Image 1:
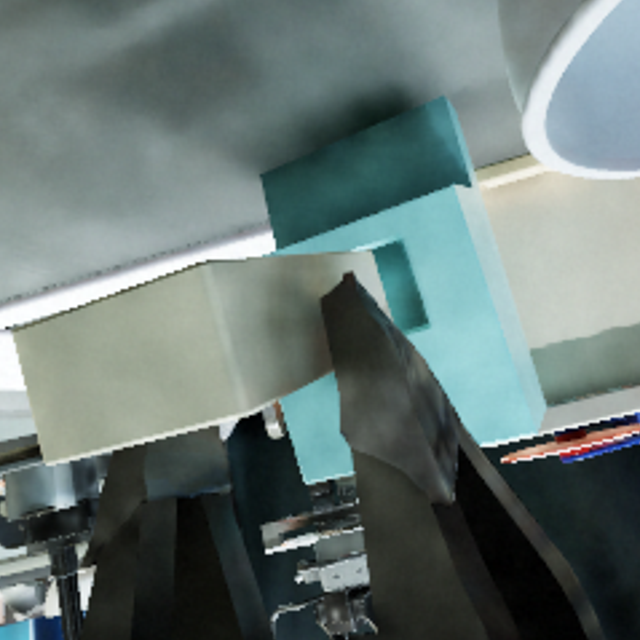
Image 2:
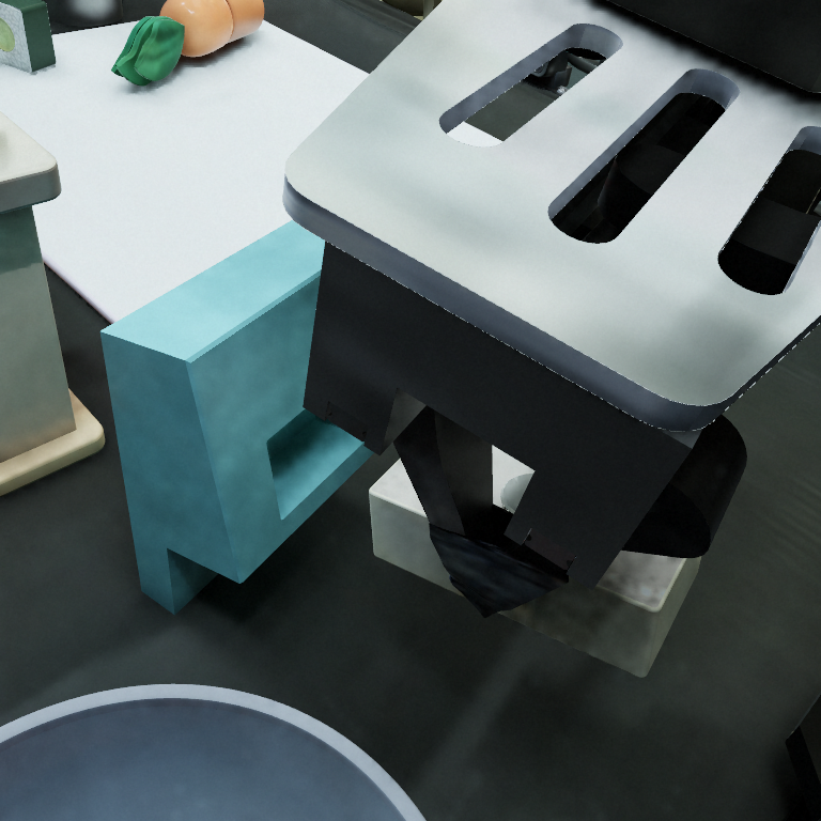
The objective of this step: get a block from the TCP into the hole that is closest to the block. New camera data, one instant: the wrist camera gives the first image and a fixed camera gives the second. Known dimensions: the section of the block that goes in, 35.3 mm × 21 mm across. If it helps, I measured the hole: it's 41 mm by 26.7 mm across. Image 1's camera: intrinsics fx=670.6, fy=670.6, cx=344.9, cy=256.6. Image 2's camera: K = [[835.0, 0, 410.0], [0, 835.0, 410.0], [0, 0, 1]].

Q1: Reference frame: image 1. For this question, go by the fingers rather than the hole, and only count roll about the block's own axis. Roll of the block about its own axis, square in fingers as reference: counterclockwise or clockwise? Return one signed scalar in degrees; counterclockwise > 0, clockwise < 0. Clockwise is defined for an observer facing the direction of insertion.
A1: -6

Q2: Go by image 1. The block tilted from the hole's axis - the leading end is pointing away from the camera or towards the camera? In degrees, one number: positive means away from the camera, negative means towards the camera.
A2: 1

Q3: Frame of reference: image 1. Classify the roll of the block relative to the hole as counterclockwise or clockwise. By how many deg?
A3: 1° clockwise

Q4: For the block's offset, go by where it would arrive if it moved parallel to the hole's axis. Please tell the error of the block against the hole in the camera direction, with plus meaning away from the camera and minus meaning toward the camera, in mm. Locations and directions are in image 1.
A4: -4.5 mm

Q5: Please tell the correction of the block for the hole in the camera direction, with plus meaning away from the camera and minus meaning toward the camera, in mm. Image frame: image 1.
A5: +4.5 mm

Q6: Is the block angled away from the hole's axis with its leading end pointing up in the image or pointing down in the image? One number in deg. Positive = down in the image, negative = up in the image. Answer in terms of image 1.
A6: 1

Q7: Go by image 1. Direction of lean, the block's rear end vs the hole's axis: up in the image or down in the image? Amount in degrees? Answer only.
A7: 1° up
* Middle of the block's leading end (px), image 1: [318, 313]
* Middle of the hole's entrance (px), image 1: [348, 302]
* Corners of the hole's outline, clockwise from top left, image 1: [272, 278], [400, 233], [431, 328], [299, 366]
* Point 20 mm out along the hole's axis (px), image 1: [319, 310]
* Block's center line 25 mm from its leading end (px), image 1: [268, 327]
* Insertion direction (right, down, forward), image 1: [0.37, -0.05, 0.93]
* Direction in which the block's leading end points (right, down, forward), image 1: [0.36, -0.03, 0.93]
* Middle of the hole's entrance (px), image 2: [322, 439]
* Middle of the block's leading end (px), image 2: [408, 482]
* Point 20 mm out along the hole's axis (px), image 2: [383, 461]
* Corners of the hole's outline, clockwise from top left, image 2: [266, 441], [361, 361], [368, 437], [281, 521]
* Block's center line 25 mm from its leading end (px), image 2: [496, 517]
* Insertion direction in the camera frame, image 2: [-0.85, -0.27, 0.46]
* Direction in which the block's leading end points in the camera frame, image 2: [-0.84, -0.29, 0.46]
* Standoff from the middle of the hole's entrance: 3.04 cm
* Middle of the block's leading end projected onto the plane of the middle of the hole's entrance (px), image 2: [311, 446]
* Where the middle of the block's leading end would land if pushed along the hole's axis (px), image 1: [363, 299]
